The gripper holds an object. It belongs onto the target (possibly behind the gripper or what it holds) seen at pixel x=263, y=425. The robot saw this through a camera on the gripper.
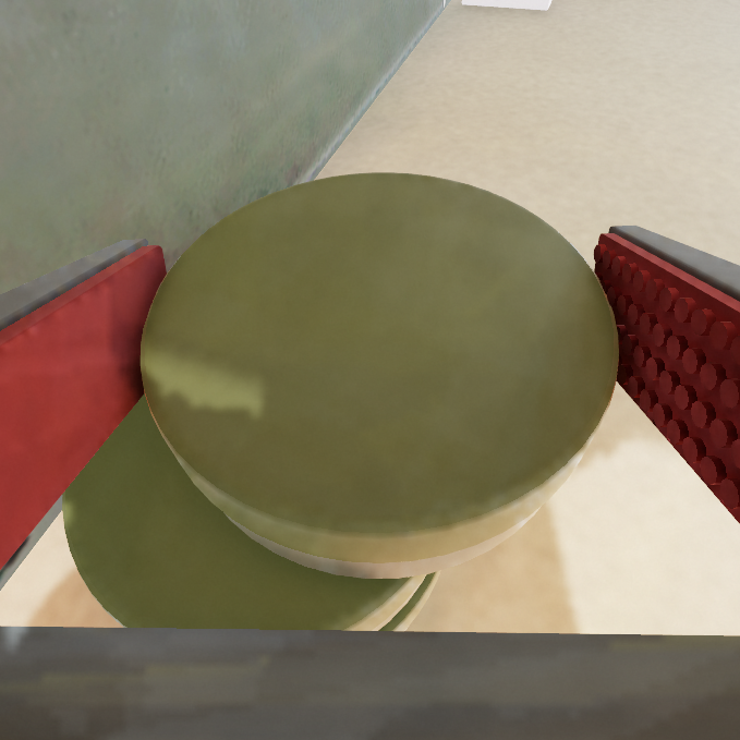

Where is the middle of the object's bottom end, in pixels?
(376, 382)
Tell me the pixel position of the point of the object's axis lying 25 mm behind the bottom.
(373, 296)
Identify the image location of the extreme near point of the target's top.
(291, 648)
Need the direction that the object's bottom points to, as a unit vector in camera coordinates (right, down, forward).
[0.05, 0.67, 0.74]
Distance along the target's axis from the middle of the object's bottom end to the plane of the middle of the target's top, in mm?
1.3 mm
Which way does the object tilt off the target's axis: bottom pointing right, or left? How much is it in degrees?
left, 1 degree
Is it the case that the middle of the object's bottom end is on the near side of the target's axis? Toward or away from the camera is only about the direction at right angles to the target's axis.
no
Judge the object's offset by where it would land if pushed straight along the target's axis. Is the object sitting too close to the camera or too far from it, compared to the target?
Too far
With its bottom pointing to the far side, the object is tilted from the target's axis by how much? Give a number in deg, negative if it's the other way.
-1
